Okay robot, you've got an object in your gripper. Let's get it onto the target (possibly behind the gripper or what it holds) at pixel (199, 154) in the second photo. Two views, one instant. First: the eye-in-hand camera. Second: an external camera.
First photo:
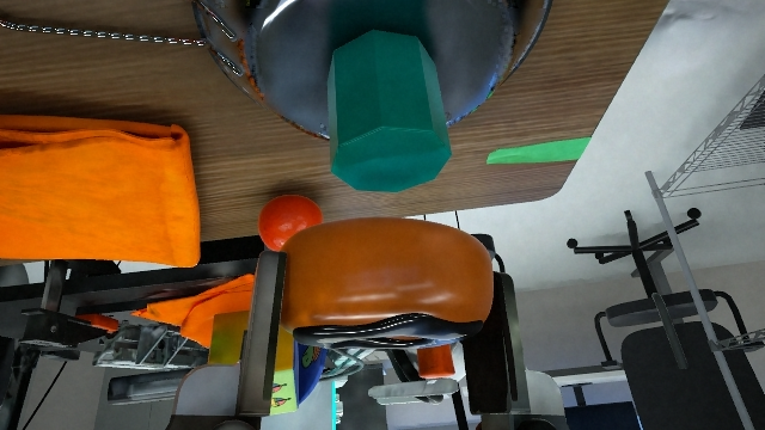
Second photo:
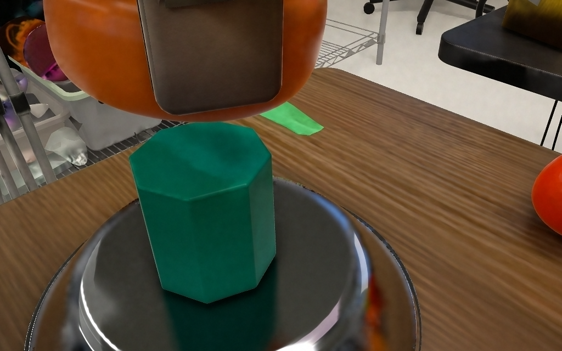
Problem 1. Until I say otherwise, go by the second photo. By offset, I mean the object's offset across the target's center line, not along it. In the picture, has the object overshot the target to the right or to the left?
It has overshot to the right.

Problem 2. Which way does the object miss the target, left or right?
right

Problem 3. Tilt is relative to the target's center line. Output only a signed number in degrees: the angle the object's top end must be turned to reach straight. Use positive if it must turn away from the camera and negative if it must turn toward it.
4

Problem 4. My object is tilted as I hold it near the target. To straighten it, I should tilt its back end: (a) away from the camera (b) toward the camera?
a

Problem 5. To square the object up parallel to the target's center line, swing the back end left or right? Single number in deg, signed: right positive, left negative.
-6

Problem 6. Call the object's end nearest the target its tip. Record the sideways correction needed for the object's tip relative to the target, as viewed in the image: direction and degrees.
Right, 6°

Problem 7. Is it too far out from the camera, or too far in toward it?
Too far in toward the camera, 4.3 mm.
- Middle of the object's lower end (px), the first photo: (384, 245)
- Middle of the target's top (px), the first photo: (390, 164)
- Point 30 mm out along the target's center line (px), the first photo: (399, 250)
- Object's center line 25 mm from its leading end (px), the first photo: (382, 332)
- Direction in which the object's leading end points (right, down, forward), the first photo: [0.02, -0.93, 0.37]
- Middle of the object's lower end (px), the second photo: (192, 64)
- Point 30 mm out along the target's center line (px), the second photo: (184, 52)
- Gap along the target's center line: 28.4 mm
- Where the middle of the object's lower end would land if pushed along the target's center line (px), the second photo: (206, 162)
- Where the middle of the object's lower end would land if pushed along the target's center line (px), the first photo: (376, 164)

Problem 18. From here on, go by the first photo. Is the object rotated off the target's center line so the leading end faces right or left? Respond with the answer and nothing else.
Right
